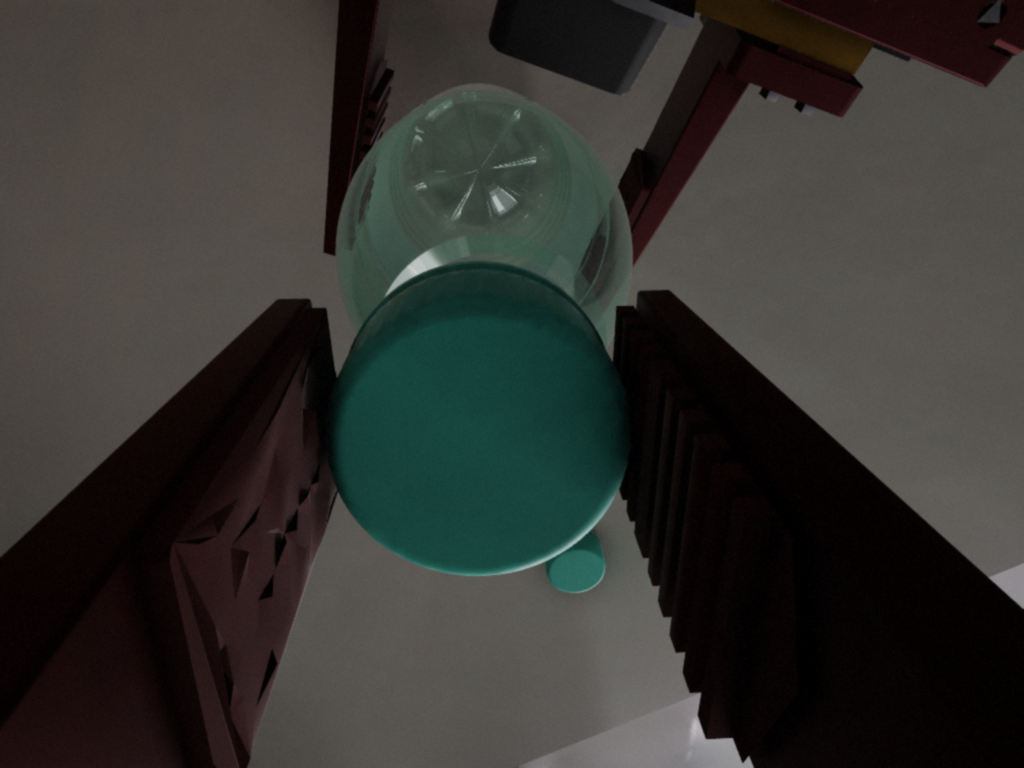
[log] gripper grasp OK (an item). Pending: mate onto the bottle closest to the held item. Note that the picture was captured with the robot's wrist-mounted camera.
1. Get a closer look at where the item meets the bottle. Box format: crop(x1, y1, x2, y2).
crop(340, 70, 870, 600)
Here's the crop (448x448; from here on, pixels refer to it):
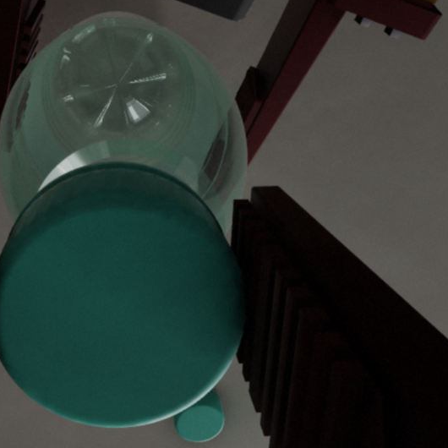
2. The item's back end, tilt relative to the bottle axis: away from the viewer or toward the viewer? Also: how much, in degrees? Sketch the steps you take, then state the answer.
Leading end at [117, 272]
10 mm back along its center line: [118, 298]
If it were straight, that would be at [118, 305]
The difference has a component of 6.2 px toward the viewer
At about 6.54 px/mm, that's 6.2 / 6.54 = 0.9 mm
Its back end leans asin(0.9 / 10) = 5° that way, so its leading end points away from the viewer
Answer: toward, 5 degrees
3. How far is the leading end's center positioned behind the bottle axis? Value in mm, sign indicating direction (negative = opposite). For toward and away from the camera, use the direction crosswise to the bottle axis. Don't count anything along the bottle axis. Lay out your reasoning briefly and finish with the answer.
Leading end at [117, 272], bottle at [127, 238]
Gap along the axis ≈ 12.4 mm
Pushed straight on, it lands at [117, 240]
Its miss has a component of 1.5 px away from the viewer
Scale that way ≈ 5.42 px/mm
Offset = 1.5 / 5.42 = 0.3 mm
Answer: 0.3
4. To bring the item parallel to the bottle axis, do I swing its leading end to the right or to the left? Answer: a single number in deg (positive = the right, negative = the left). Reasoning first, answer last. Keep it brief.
Leading end at [117, 272]
10 mm back along its center line: [118, 298]
If it were straight, that would be at [118, 305]
The difference has a component of 0.4 px to the right
At about 7.49 px/mm, that's 0.4 / 7.49 = 0.1 mm
Its back end leans asin(0.1 / 10) = 1° that way, so its leading end points to the left
Answer: 1
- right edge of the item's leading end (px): [227, 267]
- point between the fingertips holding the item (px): [117, 264]
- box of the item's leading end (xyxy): [5, 161, 227, 368]
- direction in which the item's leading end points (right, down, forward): [-0.06, -0.34, 0.94]
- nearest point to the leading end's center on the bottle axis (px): [129, 270]
